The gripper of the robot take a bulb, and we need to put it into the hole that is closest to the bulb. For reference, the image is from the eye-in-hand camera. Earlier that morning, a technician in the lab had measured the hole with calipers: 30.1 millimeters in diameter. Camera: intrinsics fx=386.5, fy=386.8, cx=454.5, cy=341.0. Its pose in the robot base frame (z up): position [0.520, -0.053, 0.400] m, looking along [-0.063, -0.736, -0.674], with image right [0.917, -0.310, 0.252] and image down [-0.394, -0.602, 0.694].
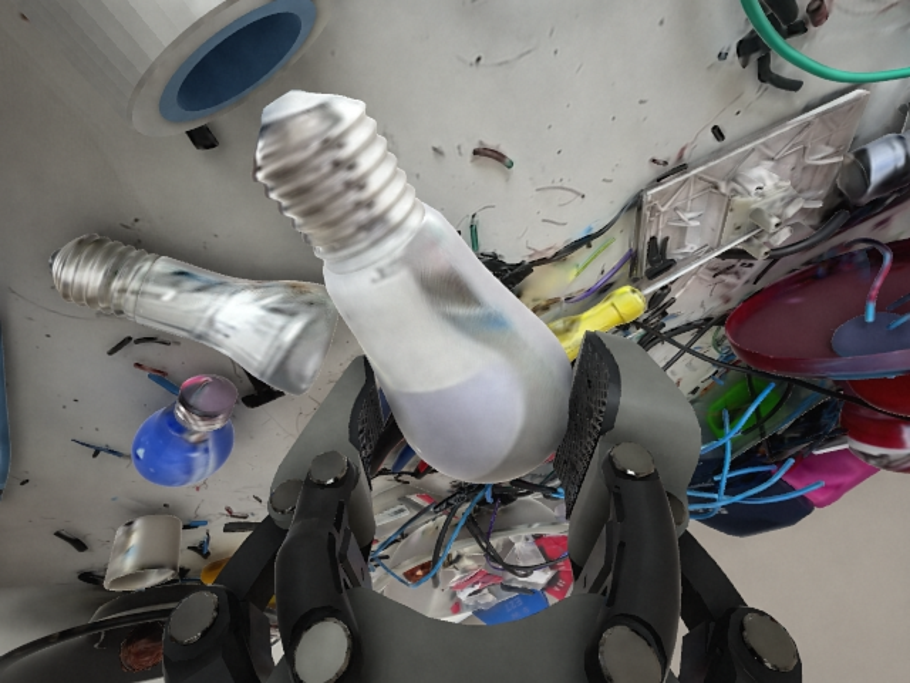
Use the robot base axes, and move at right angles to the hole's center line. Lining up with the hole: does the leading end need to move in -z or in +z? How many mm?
-z, 9.3 mm
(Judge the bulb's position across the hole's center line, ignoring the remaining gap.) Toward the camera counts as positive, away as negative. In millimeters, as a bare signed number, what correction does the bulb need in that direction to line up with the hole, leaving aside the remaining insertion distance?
-10.5
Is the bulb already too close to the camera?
Yes
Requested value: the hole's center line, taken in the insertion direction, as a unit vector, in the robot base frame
[-0.18, 0.93, -0.32]
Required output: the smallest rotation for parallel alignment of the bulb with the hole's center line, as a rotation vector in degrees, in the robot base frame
[-11, -1, 4]
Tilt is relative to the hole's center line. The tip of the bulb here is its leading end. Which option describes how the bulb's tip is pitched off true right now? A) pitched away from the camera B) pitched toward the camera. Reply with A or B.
B
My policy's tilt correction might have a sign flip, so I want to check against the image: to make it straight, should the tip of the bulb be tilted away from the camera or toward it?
The tip should be tilted away from the camera.
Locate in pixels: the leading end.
[278, 98]
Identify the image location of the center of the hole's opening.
[241, 65]
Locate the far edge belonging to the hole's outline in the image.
[255, 82]
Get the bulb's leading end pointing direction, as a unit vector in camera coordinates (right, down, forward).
[-0.44, -0.64, -0.63]
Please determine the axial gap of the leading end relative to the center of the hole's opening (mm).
9.7 mm
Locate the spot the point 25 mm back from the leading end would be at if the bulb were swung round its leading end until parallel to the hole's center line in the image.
[363, 214]
